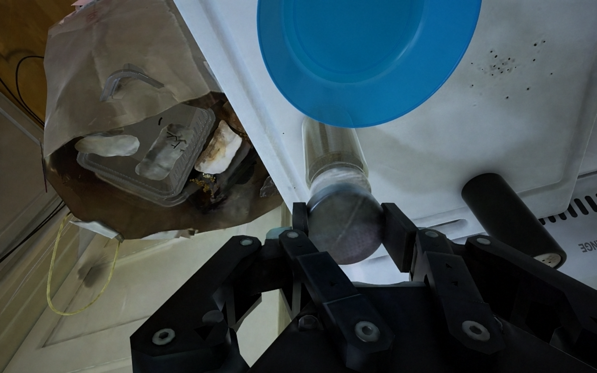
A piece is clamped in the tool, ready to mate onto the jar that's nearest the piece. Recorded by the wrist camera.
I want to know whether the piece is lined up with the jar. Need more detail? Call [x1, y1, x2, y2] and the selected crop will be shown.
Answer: [280, 150, 430, 300]
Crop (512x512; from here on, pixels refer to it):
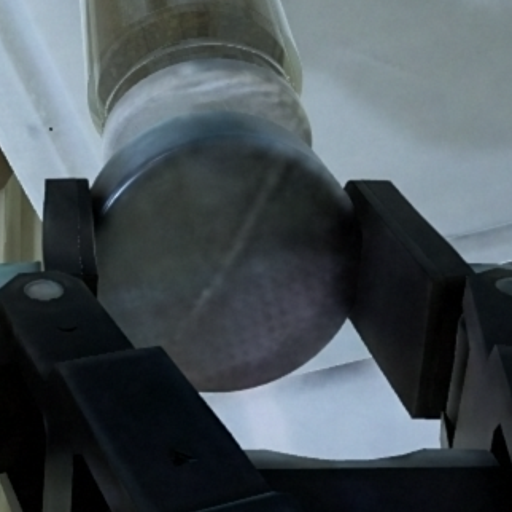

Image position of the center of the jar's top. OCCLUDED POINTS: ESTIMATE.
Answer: [207, 160]

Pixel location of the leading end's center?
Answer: [209, 234]

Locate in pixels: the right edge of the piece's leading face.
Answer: [339, 205]

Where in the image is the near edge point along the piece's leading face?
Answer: [180, 113]

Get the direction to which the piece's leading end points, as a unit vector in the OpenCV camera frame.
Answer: [-0.03, -0.31, 0.95]

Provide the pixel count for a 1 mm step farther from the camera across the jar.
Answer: 4.0

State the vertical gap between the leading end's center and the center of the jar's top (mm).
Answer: 18

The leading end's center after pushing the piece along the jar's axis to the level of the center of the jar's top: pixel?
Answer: [196, 162]

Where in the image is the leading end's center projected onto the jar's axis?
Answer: [222, 232]

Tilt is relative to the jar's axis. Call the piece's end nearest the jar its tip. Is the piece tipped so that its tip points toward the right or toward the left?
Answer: Its tip points toward the left.

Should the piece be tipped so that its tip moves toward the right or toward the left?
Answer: Its tip should move toward the right.

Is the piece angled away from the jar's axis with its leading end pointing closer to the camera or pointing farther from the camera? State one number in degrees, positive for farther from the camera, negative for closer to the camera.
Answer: +21

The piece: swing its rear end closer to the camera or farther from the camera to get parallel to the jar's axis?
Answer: Farther
